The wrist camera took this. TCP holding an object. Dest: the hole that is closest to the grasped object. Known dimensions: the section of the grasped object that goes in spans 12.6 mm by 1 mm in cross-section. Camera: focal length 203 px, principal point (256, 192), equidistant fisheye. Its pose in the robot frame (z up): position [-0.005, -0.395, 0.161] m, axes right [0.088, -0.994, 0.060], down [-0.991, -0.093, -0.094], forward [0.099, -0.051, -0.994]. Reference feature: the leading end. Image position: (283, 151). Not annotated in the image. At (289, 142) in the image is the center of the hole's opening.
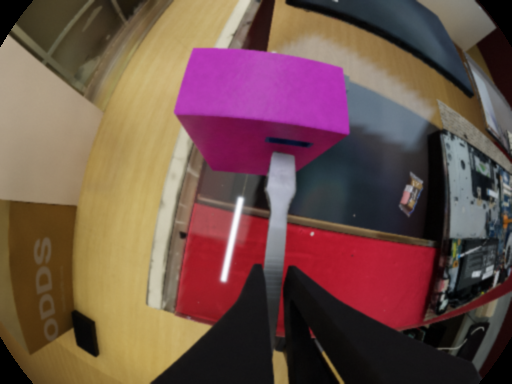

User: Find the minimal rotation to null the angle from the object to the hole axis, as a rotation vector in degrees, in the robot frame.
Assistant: [0, -1, 0]
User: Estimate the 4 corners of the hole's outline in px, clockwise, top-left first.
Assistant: (269, 137), (310, 143), (306, 147), (267, 142)
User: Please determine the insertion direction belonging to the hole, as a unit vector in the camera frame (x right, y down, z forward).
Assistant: [0.09, -0.99, 0.10]
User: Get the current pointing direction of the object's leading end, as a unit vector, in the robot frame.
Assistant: [1.00, 0.00, -0.02]
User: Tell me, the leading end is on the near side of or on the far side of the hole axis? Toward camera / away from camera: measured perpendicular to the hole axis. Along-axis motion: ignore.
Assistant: far side
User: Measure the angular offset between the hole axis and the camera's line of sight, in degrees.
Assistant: 70
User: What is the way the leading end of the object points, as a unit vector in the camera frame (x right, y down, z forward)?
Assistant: [0.09, -0.99, 0.11]
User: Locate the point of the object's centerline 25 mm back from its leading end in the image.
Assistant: (279, 208)
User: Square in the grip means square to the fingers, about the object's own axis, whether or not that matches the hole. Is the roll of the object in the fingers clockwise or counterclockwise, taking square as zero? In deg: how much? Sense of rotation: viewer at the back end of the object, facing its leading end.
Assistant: 0 degrees
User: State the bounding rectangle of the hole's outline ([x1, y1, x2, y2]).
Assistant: [267, 137, 310, 147]
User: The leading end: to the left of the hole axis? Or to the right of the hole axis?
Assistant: left
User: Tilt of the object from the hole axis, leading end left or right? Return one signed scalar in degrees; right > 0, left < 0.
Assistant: 0
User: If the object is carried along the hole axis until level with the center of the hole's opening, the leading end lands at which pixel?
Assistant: (283, 147)
